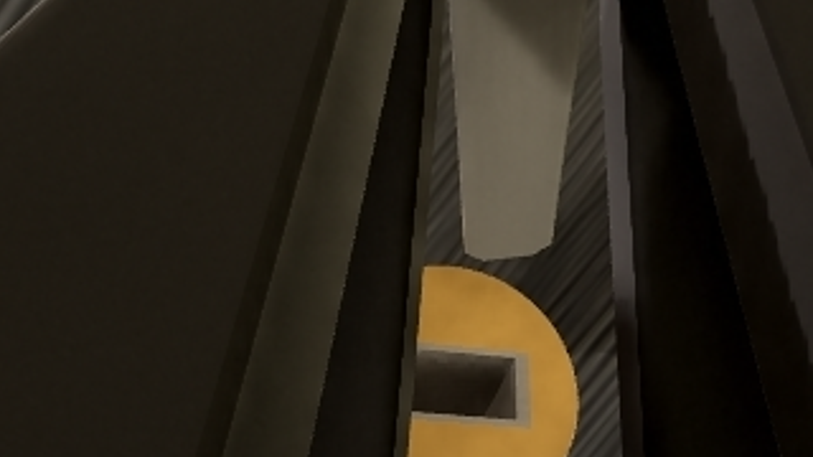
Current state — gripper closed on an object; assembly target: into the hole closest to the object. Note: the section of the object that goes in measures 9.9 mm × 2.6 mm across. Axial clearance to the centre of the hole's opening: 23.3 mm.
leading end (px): [507, 249]
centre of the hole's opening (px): [450, 382]
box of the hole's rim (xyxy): [381, 345, 516, 420]
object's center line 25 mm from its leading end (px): [513, 66]
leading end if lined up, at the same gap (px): [505, 265]
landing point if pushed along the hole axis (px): [452, 367]
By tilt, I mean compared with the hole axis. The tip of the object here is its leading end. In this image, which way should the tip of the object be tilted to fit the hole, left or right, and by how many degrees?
Left, 12 degrees
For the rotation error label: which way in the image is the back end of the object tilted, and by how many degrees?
Left, 12°
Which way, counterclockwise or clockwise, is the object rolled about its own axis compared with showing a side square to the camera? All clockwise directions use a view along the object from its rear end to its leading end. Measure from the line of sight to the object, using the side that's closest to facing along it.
counterclockwise
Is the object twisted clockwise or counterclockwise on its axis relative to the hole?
counterclockwise
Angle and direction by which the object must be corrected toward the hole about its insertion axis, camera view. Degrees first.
7° clockwise
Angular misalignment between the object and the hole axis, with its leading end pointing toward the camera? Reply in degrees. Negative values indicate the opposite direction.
-5
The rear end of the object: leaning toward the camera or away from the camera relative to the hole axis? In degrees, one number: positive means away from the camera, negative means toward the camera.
-5
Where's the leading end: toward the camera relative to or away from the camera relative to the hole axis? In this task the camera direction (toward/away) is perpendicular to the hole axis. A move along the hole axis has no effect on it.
away
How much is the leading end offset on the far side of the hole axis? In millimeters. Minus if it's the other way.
1.7
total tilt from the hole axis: 13 degrees
